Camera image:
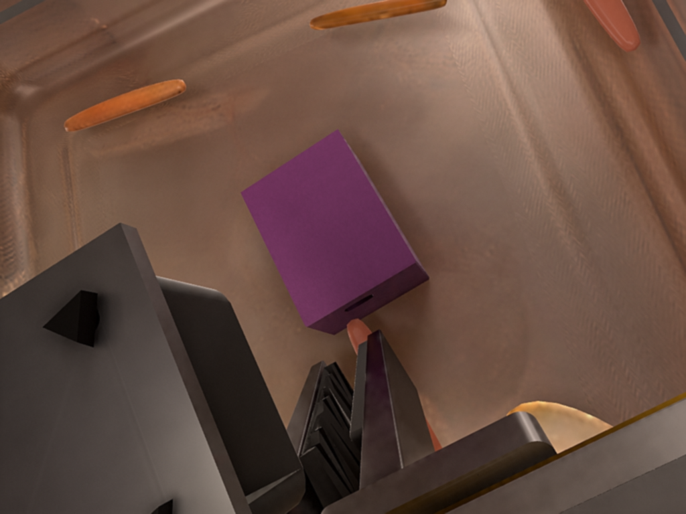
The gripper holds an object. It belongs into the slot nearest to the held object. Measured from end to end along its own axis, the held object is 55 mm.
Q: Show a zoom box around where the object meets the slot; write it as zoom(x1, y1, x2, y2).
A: zoom(290, 260, 390, 360)
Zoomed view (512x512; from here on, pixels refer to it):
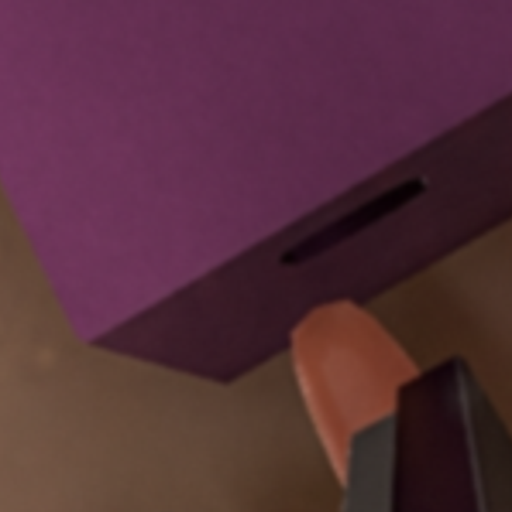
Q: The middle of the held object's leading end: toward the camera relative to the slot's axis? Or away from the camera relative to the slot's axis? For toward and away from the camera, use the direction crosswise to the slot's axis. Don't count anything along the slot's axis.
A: away
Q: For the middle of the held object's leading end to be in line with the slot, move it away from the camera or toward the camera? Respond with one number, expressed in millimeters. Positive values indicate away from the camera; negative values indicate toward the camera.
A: -5.9
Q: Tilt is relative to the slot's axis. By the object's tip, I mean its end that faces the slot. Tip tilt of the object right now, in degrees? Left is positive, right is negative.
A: +3°
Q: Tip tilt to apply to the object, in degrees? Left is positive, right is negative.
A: -3°
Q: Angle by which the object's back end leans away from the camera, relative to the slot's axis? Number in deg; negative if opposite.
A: +9
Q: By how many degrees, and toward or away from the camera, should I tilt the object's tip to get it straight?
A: 9 degrees, away from the camera.
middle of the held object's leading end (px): (315, 307)
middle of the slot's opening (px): (354, 222)
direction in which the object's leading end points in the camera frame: [-0.50, -0.84, 0.19]
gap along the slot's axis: 1.6 mm
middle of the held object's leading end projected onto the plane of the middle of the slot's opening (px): (302, 281)
